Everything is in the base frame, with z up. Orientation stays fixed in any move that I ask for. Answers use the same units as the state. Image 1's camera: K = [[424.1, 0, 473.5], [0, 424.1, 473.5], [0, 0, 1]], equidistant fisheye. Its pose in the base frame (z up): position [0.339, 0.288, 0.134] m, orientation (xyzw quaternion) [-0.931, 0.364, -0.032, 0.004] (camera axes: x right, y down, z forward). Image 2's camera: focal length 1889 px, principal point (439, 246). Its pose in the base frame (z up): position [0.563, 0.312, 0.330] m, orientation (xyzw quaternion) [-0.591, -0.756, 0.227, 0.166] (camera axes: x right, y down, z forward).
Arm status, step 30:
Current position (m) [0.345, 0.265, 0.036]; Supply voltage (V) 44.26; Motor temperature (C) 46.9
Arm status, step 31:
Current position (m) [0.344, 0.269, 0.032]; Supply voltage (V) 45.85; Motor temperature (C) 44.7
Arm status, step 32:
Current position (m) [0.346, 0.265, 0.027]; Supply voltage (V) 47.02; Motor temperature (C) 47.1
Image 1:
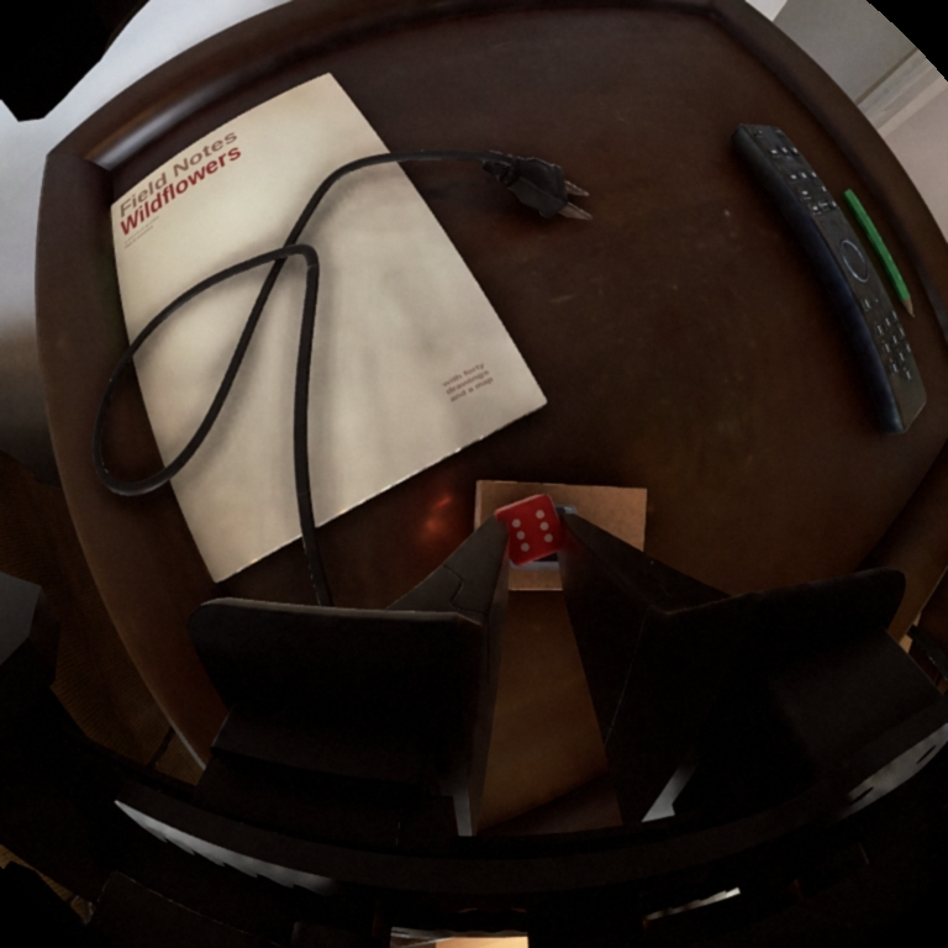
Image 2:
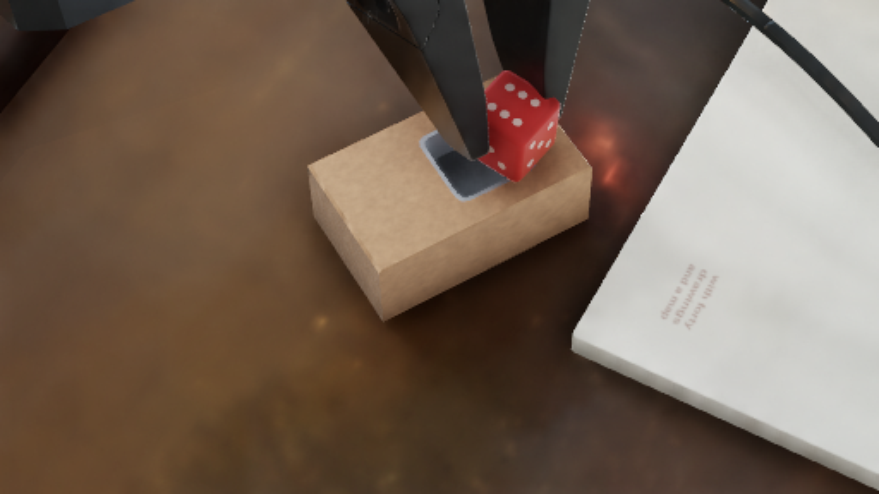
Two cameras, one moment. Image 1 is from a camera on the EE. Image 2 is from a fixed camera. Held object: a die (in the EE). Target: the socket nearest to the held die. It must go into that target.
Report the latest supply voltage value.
47.02 V
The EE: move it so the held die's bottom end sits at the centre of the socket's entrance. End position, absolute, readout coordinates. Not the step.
[0.348, 0.259, 0.026]
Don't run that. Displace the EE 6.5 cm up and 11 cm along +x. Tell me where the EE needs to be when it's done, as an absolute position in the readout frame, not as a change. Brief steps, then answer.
Now at [0.346, 0.265, 0.027]
Move by [0.110, 0.000, 0.065]
x: 0.346 + 0.110 = 0.456
y: 0.265 + 0.000 = 0.265
z: 0.027 + 0.065 = 0.092
=> [0.456, 0.265, 0.092]
